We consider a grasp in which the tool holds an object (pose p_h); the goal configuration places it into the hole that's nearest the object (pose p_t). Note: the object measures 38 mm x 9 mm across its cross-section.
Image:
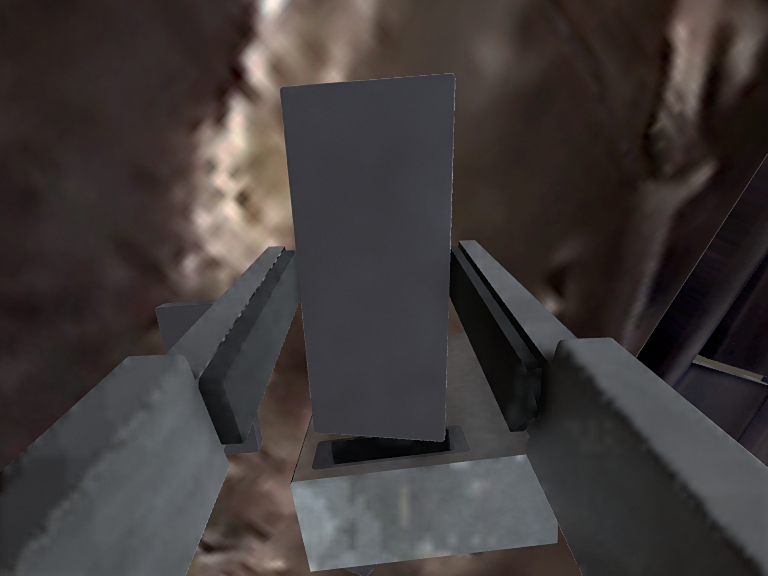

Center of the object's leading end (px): [379, 427]
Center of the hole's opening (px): [389, 446]
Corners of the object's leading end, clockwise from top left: [322, 414], [443, 421], [445, 443], [313, 433]
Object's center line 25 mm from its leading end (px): [376, 351]
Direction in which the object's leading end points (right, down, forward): [0.03, 0.96, 0.26]
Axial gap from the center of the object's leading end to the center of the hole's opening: 8.6 mm
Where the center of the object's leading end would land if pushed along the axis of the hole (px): [382, 451]
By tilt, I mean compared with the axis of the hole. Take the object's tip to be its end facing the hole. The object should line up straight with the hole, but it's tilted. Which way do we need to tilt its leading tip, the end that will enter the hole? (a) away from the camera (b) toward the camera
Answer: b
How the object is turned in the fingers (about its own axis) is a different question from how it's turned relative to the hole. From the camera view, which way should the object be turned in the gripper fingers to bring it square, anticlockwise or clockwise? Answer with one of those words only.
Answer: anticlockwise
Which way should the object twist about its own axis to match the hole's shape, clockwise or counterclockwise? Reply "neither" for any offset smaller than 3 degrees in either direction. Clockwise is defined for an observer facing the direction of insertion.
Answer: Counterclockwise
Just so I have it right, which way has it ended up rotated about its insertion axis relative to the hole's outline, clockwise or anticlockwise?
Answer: Clockwise
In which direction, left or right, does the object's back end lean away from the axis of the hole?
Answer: Right
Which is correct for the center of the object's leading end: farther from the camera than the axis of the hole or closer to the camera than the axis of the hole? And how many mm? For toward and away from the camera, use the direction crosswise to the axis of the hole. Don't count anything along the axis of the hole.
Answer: 1.9 mm closer
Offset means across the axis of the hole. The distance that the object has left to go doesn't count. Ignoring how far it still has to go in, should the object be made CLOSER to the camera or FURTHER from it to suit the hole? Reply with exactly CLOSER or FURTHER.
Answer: FURTHER
